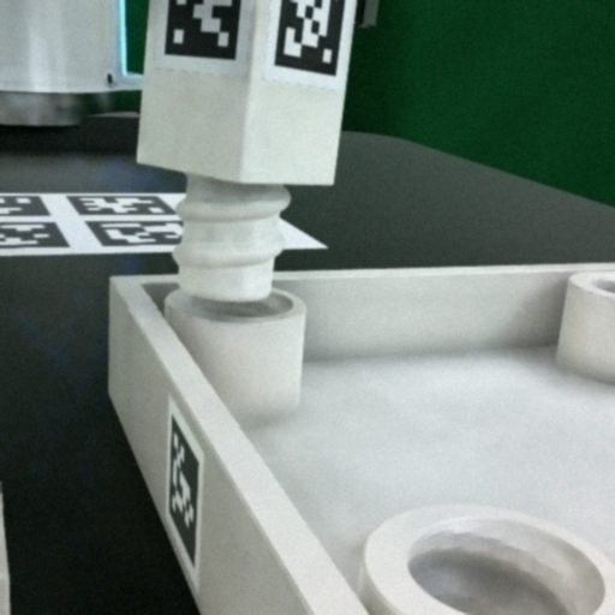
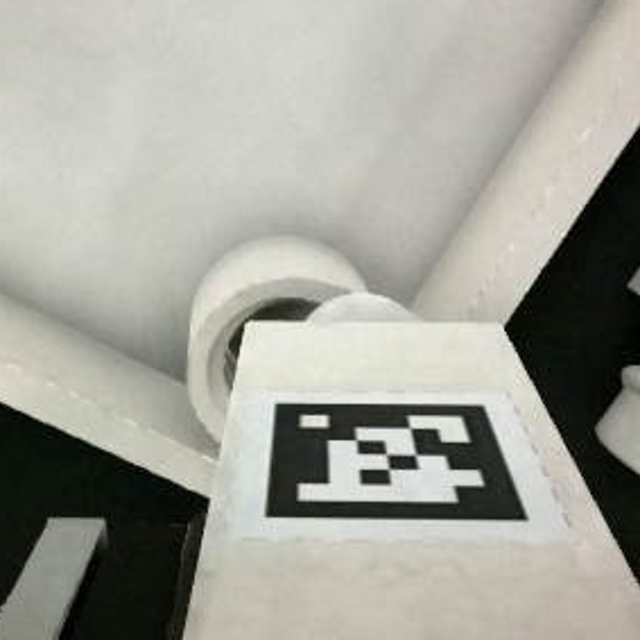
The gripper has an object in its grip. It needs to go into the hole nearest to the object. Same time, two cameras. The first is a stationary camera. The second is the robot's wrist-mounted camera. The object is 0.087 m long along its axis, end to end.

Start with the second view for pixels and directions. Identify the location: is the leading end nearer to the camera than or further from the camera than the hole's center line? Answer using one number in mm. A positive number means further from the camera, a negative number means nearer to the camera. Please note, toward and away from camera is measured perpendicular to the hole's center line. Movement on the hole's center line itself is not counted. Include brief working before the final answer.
The second view: leading end at [360, 354], hole at [286, 370]
The first view: leading end at [223, 292], hole at [241, 301]
Let g be the gap along the axis, d the offset away from the second view's camera, and s the offset to the right in the second view
s ≈ 11.3 mm
In the second view it looks -0.3 mm out along the axis: 0.39 g + 0.92 d - 0.09 s = -0.3
In the first view it looks 1.8 mm out along the axis: 0.96 g + 0.13 d - 0.26 s = 1.8
Solving: g = 5.1 mm, d = -1.4 mm
Answer: -1.4

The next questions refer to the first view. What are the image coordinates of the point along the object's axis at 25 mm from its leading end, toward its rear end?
[235, 177]

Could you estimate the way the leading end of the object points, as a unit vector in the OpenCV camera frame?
[-0.12, 0.97, 0.21]

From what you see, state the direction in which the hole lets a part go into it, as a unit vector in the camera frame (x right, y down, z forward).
[-0.07, 0.95, 0.29]

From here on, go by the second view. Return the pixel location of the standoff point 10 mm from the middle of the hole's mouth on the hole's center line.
[291, 397]

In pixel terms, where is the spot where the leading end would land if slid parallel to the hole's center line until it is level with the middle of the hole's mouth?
[355, 342]

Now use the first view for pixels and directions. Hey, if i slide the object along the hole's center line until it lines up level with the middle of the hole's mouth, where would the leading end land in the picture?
[222, 314]

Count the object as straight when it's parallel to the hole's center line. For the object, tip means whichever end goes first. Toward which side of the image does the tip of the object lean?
Left
